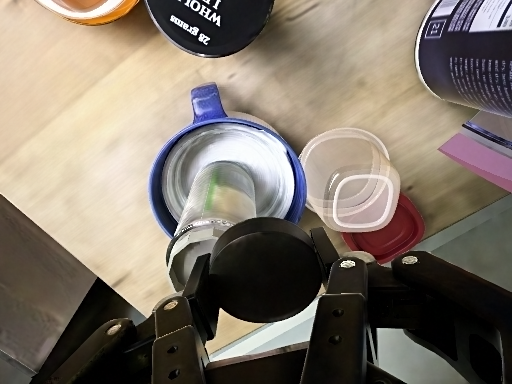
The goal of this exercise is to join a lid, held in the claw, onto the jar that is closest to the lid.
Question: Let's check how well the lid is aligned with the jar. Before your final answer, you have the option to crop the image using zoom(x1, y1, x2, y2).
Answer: zoom(120, 94, 410, 384)
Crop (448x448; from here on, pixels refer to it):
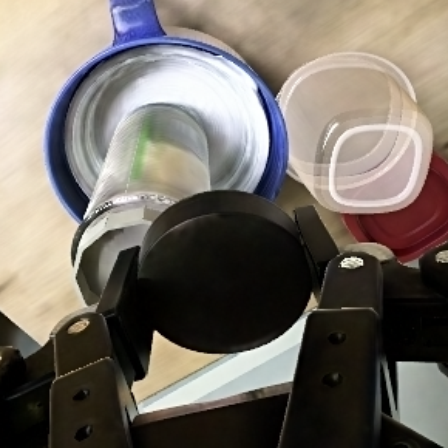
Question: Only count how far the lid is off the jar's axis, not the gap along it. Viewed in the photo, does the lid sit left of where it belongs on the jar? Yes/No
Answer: No
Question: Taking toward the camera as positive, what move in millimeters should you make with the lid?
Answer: -9.0 mm
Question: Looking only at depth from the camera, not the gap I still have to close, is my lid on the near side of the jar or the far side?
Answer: It's on the near side.
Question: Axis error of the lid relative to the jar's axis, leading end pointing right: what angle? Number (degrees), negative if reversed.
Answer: 0
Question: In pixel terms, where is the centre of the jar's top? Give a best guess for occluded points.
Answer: x=142, y=279
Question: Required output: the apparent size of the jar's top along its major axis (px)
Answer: 140 px
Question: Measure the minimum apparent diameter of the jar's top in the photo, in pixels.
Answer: 111 px
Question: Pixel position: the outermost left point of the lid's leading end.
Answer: x=138, y=262
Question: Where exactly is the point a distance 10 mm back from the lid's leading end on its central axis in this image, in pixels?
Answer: x=225, y=284
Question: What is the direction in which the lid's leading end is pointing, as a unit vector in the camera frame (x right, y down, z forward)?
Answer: [-0.04, -0.41, 0.91]
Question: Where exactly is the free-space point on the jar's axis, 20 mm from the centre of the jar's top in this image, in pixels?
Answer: x=136, y=327
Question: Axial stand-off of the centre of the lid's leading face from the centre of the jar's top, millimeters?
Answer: 2.9 mm
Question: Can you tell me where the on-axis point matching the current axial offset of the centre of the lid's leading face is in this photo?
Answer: x=141, y=285
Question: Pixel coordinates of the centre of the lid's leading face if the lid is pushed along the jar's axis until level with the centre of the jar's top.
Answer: x=222, y=256
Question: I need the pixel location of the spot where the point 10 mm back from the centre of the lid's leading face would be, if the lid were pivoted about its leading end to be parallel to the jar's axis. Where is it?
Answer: x=224, y=284
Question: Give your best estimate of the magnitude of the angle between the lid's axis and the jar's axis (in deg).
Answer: 1°
